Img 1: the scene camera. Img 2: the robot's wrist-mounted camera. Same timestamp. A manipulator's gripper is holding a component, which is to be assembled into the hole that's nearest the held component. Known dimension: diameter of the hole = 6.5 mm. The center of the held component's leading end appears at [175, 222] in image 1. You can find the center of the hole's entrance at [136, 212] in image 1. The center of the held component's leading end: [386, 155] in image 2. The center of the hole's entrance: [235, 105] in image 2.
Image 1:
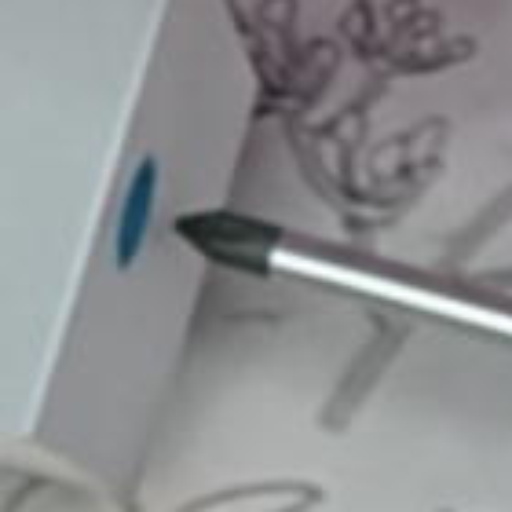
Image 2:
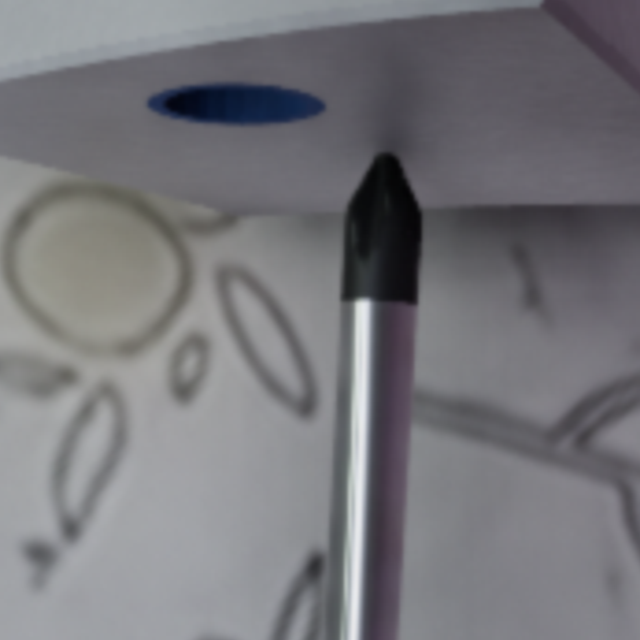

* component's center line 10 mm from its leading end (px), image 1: [307, 263]
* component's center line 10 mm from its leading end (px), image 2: [376, 346]
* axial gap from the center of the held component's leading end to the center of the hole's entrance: 0.3 mm
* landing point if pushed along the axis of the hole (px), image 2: [386, 150]
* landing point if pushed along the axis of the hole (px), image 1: [171, 221]
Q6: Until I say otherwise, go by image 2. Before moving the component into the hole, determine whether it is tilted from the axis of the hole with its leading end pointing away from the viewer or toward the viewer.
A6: toward
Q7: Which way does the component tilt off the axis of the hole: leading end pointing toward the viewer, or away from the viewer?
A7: toward
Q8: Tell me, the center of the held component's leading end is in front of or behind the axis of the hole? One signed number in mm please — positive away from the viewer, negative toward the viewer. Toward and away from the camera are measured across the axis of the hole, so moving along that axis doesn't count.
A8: 8.8
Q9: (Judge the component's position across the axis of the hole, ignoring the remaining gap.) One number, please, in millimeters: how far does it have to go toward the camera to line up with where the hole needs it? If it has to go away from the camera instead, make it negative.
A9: +8.8 mm
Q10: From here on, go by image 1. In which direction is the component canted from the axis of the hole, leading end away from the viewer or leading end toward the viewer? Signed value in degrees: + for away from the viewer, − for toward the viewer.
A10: -1
